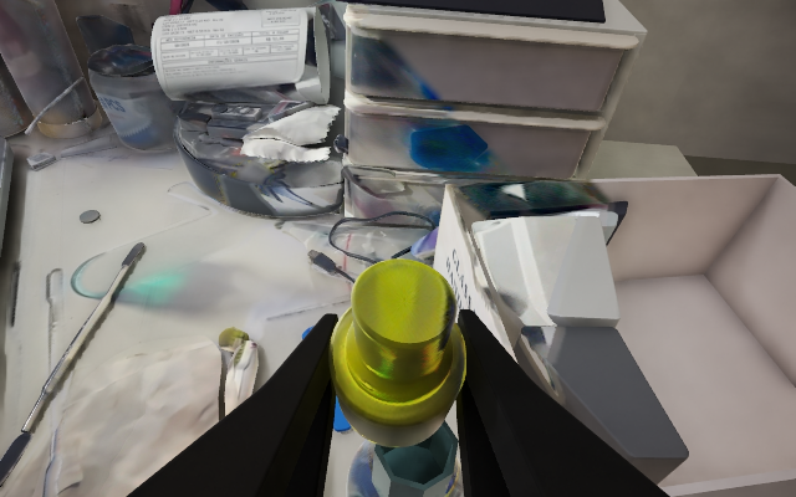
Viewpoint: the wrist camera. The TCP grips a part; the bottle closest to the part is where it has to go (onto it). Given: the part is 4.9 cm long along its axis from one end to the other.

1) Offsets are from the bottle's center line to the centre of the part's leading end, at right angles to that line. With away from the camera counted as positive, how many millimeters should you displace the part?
-2.0 mm
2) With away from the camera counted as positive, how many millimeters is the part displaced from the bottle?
2.0 mm
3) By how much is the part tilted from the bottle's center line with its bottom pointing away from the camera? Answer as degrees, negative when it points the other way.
15
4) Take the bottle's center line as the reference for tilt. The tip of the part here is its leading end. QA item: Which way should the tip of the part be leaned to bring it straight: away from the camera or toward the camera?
The tip should be leaned 15° toward the camera.
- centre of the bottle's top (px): (417, 445)
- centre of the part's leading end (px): (394, 385)
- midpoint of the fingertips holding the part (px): (397, 331)
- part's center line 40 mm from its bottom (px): (401, 322)
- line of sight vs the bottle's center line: 24°
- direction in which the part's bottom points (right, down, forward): [-0.04, 0.52, 0.86]
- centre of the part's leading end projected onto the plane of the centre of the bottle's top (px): (388, 432)
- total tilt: 15°
